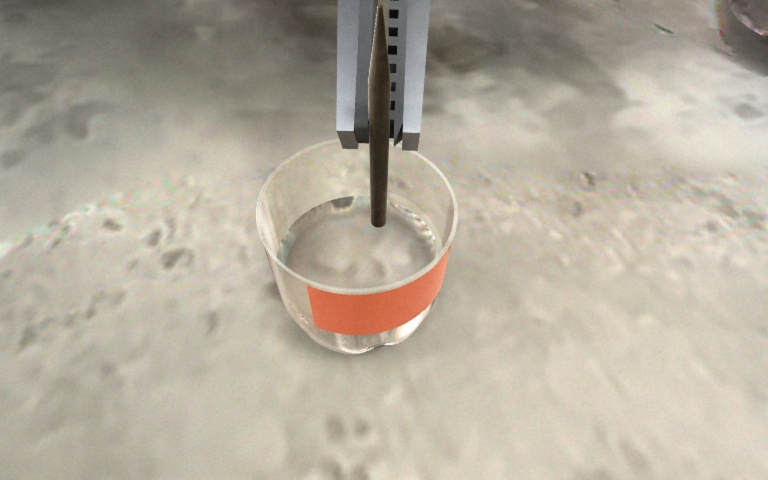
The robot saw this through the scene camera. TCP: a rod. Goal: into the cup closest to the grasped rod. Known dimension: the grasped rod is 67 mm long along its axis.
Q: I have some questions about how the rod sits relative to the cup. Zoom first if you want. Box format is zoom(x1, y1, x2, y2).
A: zoom(130, 0, 590, 460)
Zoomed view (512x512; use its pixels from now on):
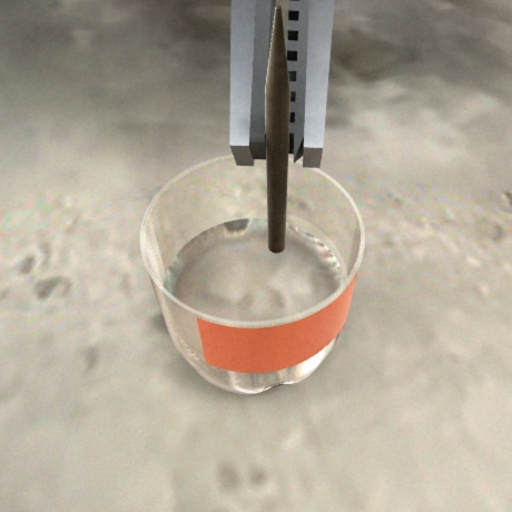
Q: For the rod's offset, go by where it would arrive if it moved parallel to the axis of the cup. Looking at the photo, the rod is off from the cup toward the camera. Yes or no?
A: Yes
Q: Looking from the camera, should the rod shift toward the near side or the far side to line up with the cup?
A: Far side
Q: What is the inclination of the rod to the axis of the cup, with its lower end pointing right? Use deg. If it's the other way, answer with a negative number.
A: 1
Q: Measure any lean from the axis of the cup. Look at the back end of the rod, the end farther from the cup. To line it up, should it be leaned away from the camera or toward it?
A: Away
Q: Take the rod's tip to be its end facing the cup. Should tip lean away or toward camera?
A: toward
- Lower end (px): (276,246)
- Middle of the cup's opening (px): (253,227)
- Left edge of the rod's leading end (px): (267,246)
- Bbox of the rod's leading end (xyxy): [268, 239, 285, 253]
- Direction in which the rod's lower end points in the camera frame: [-0.01, 0.48, 0.88]
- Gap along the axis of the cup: 2 mm
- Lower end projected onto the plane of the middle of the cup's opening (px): (276,250)
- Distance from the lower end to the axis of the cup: 10 mm
